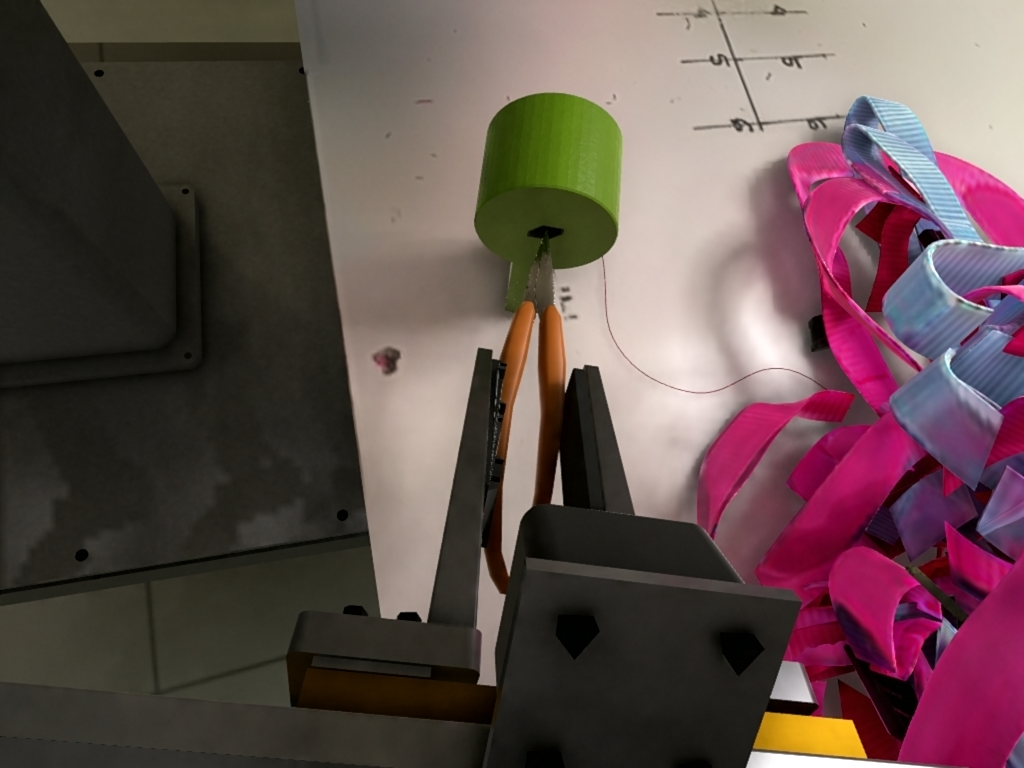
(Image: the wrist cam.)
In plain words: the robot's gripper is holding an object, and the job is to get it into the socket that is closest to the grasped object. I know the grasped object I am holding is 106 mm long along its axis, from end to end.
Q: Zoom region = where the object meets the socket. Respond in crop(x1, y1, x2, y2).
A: crop(490, 180, 620, 310)
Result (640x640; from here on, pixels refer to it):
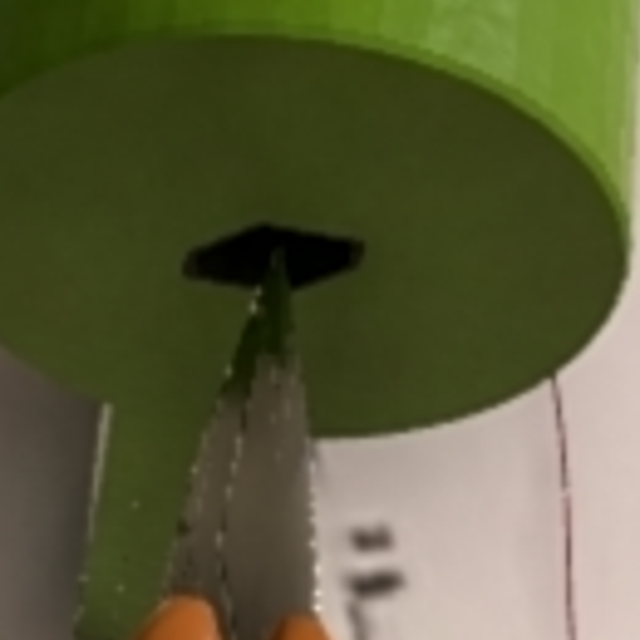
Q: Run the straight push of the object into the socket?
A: Not yet. Shift the object 0.0032 m farther from the camera. Then push it straight in.
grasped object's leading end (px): (277, 243)
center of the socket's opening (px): (272, 259)
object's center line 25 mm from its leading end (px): (240, 606)
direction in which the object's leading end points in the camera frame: [0.11, -0.94, 0.32]
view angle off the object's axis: 56.9°
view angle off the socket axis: 56.3°
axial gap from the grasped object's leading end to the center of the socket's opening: 0.0010 m
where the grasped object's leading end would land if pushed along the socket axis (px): (279, 230)
